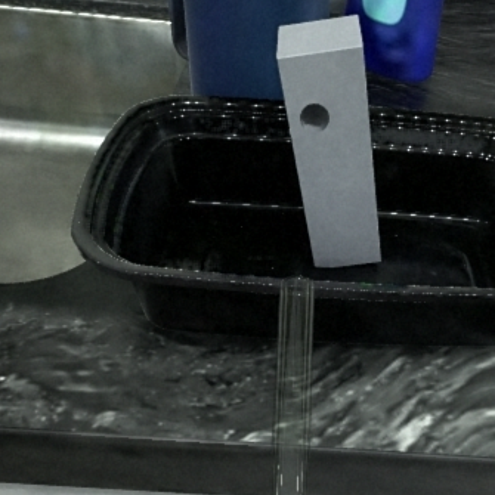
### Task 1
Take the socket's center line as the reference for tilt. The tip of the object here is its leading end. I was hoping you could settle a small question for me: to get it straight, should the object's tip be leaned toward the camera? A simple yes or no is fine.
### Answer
No
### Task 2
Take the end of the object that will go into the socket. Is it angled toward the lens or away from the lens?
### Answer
Toward the lens
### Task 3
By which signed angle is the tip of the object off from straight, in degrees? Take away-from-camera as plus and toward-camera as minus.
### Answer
-19.6°
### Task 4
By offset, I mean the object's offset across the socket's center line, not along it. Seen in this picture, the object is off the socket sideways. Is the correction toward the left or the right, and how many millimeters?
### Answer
Toward the right, 6.5 mm
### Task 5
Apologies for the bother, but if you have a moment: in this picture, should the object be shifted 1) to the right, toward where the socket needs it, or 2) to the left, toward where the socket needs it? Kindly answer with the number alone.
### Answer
1
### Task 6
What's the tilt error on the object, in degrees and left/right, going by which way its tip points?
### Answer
1.9° right
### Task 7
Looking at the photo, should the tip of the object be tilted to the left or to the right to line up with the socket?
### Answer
To the left.
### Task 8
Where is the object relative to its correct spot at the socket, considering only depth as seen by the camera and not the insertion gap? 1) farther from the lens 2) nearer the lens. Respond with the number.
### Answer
2
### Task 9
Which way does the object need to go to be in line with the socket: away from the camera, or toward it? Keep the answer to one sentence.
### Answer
It needs to go away from the camera.
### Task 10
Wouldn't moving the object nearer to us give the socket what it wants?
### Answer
No
